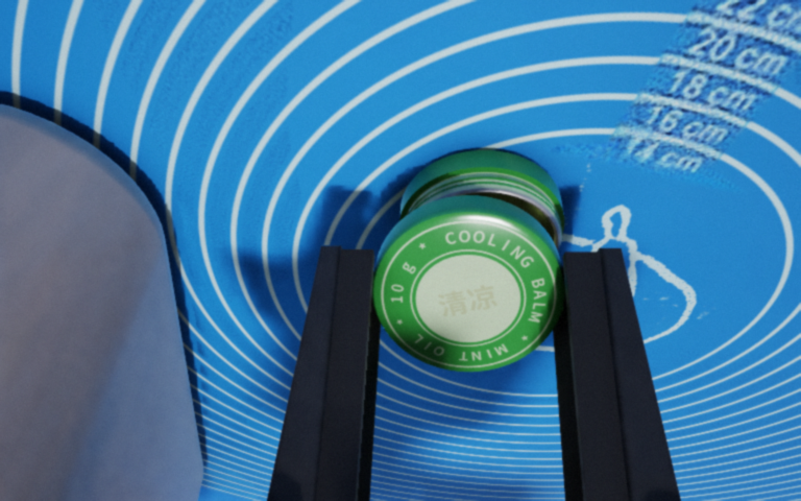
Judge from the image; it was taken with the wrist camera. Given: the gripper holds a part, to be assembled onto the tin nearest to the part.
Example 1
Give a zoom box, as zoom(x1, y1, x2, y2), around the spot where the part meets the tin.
zoom(330, 80, 680, 430)
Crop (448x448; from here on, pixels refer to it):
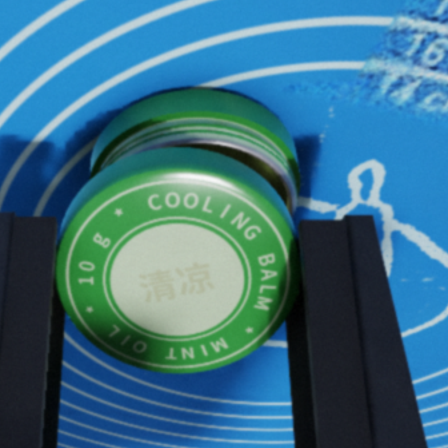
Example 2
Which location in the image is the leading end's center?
(175, 256)
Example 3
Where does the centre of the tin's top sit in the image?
(193, 214)
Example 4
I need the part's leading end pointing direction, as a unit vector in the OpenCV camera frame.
[0.08, -0.47, 0.88]
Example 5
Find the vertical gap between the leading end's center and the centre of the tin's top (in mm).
10.9 mm
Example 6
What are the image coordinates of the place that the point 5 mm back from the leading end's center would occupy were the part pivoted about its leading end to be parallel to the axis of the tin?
(175, 277)
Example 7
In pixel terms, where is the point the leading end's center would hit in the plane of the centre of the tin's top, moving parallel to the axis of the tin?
(174, 215)
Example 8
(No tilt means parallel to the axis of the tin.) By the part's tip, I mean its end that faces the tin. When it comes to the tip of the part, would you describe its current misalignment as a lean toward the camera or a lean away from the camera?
Away
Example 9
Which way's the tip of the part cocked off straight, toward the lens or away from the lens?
Away
